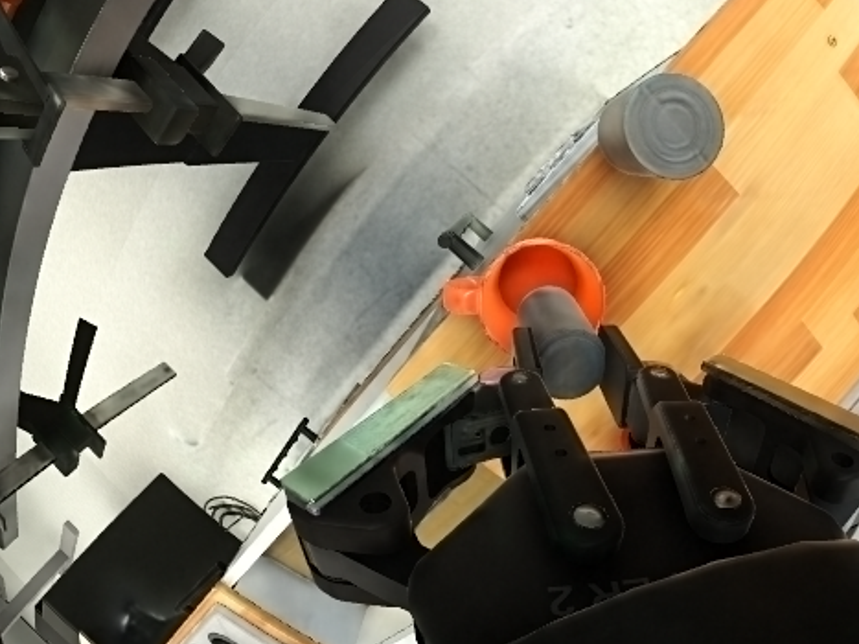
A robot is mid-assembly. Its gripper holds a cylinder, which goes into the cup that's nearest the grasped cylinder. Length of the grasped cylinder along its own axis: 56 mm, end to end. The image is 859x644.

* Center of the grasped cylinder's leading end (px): (547,315)
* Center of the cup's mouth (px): (542,304)
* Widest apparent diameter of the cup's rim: 120 px
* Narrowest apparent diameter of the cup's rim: 114 px
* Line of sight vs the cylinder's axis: 21.5°
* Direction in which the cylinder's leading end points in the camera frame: [-0.05, -0.28, 0.96]
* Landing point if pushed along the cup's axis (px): (547,314)

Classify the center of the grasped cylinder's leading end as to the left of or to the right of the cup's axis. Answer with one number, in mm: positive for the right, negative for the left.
1.5

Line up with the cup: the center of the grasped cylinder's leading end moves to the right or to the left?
Left

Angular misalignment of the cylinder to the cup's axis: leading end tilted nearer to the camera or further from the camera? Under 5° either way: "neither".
neither

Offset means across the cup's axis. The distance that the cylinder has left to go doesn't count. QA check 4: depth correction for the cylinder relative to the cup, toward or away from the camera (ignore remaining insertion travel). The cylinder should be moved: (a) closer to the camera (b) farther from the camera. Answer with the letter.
a

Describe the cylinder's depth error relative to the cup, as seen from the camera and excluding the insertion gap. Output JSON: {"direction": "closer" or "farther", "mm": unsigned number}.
{"direction": "farther", "mm": 5.1}
